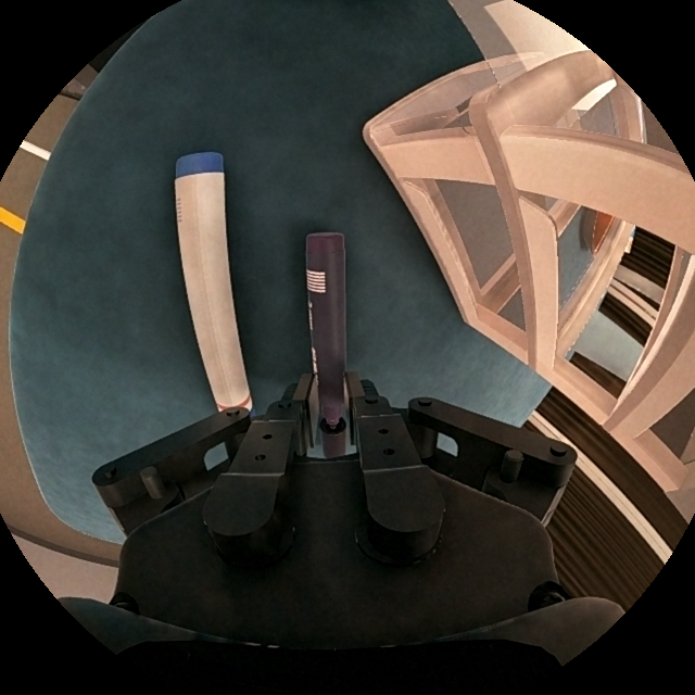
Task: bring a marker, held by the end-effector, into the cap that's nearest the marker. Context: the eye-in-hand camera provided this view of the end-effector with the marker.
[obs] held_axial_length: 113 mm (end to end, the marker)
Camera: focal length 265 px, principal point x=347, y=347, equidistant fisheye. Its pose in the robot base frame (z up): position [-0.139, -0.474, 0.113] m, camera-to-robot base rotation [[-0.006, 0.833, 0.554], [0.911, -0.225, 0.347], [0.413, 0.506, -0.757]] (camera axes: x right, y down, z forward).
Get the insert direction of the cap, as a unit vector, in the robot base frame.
[1.00, 0.00, 0.00]
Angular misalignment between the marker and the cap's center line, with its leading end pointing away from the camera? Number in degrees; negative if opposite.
-3
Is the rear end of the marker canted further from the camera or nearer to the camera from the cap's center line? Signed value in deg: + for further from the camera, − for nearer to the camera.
3
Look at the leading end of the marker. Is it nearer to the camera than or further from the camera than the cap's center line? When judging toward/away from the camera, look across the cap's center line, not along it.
nearer
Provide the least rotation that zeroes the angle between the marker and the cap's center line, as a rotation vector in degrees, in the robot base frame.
[0, 3, 1]
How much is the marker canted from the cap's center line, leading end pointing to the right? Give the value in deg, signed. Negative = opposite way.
0
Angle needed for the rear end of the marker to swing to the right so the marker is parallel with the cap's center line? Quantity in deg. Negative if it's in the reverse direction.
0
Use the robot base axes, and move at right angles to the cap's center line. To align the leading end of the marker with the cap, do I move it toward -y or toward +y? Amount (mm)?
+y, 1.9 mm
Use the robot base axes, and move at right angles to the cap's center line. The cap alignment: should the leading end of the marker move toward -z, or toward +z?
-z
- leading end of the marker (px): x=333, y=428
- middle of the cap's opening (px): x=333, y=424
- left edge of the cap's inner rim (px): x=323, y=424
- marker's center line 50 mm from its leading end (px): x=329, y=362
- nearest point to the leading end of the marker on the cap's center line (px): x=332, y=421
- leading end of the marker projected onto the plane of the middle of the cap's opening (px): x=333, y=430
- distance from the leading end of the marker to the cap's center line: 5.5 mm
